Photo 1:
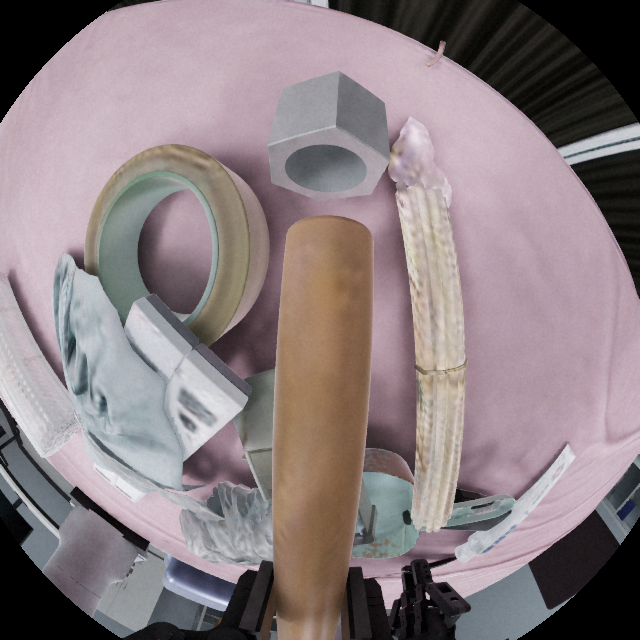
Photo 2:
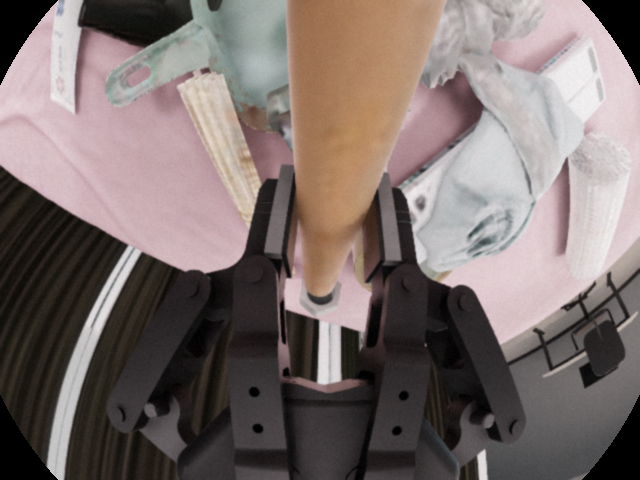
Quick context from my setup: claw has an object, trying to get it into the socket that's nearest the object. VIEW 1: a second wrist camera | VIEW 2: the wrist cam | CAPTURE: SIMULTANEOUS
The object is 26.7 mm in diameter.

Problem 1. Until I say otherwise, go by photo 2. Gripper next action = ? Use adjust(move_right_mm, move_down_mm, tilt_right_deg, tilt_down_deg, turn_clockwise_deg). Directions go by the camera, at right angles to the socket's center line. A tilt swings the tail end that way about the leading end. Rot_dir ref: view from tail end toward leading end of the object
adjust(2.6, 2.4, 1, -3, 0)
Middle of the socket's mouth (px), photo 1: (325, 171)
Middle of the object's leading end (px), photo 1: (330, 234)
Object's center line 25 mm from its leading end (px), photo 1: (326, 314)
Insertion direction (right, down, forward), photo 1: [0.07, -0.99, 0.07]
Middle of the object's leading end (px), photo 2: (319, 282)
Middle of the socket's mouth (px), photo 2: (320, 291)
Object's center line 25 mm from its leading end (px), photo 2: (320, 275)
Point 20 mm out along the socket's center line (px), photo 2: (322, 285)
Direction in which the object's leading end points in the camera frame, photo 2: [-0.04, 0.39, 0.92]
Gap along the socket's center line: 23.0 mm
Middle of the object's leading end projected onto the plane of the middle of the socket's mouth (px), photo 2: (318, 288)
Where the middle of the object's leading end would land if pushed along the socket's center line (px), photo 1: (333, 175)
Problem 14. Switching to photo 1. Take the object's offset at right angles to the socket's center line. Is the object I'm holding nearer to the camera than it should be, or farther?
It's farther than it should be.
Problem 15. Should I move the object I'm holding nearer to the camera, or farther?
I should move it nearer.
